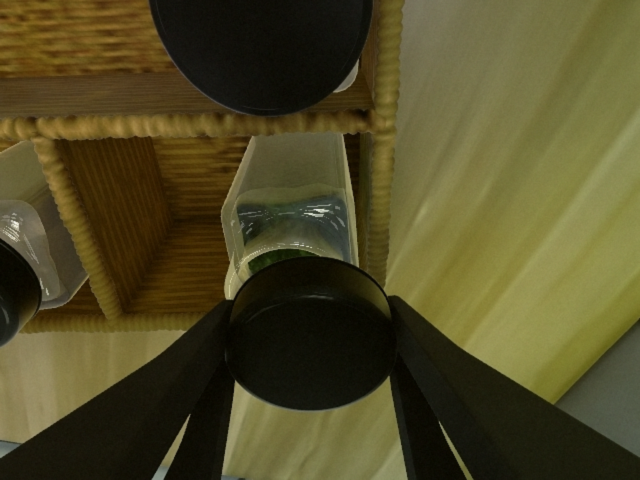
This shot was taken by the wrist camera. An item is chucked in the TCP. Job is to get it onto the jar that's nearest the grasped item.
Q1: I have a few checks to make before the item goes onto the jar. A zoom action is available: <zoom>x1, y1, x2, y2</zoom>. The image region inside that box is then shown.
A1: <zoom>190, 200, 460, 470</zoom>
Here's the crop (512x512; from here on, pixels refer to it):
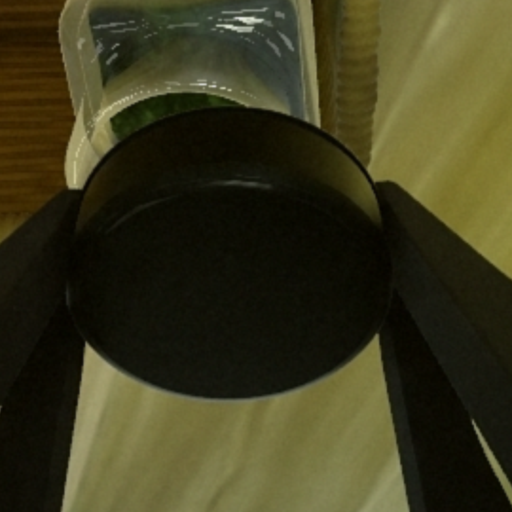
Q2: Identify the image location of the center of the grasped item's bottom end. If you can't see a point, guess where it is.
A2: [229, 230]
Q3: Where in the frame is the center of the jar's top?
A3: [189, 183]
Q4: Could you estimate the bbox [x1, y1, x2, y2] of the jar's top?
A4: [64, 79, 313, 271]
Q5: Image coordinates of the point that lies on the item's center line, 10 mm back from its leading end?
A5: [230, 283]
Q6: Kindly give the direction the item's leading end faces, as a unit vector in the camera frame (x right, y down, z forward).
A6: [-0.02, -0.52, 0.85]
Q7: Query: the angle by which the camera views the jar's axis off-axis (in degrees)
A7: 41 degrees
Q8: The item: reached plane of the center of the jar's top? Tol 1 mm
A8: no
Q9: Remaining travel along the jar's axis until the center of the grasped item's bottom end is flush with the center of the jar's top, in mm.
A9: 7.7 mm
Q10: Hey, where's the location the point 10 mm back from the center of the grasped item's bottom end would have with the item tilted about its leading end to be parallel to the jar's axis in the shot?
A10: [228, 284]
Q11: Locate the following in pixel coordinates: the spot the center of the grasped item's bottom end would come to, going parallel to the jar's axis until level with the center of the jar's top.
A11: [231, 194]
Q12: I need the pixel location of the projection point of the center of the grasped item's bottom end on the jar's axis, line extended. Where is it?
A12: [185, 219]
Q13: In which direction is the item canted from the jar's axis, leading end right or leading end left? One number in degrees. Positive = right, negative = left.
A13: -1
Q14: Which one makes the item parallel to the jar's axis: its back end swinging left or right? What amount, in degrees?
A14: left, 1 degree
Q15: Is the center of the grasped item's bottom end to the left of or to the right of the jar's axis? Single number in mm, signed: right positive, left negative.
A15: 6.4
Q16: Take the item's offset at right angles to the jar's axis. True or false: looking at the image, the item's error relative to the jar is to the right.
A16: True
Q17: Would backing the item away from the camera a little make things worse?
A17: Yes
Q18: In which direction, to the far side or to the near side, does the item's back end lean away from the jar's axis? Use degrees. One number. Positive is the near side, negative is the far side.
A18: 1
